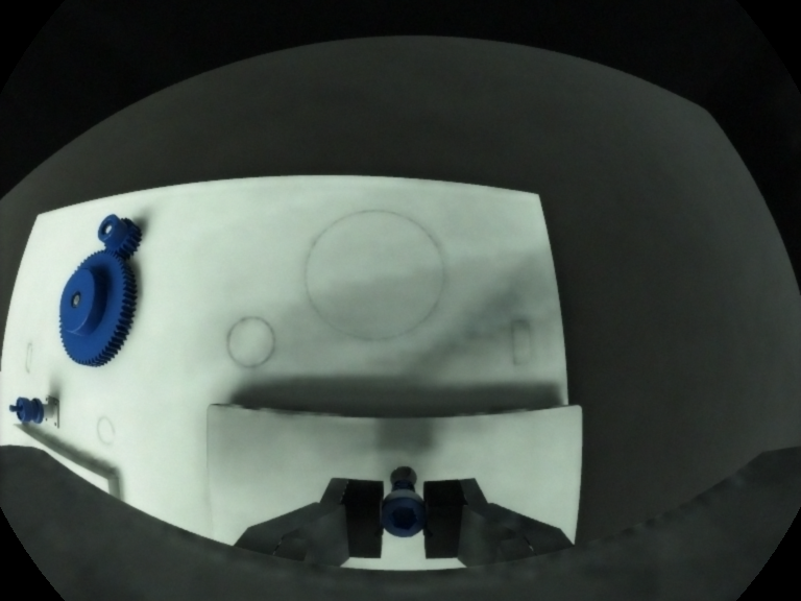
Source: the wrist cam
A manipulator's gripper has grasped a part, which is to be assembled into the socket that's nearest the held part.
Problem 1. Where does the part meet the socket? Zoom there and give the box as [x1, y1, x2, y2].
[350, 450, 460, 560]
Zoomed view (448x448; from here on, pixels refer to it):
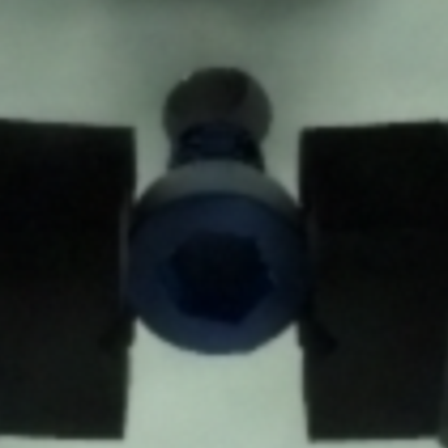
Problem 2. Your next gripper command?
Tilt the part's rear end 6° right and 3° away from the camera, pivoting on its leading end. Shift the part 1.5 mm right and 3.8 mm towards the camera. Then guide it straight in.
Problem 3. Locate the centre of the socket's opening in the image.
(217, 116)
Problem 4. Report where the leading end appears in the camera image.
(216, 161)
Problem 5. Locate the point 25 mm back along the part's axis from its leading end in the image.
(213, 260)
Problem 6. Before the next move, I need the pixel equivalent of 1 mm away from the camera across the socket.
10.5
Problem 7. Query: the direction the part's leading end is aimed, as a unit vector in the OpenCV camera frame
[0.02, 0.31, 0.95]
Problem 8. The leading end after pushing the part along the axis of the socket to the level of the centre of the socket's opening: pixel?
(215, 159)
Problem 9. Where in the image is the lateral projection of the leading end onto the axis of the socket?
(218, 118)
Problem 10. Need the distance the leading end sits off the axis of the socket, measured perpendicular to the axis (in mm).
4.1 mm
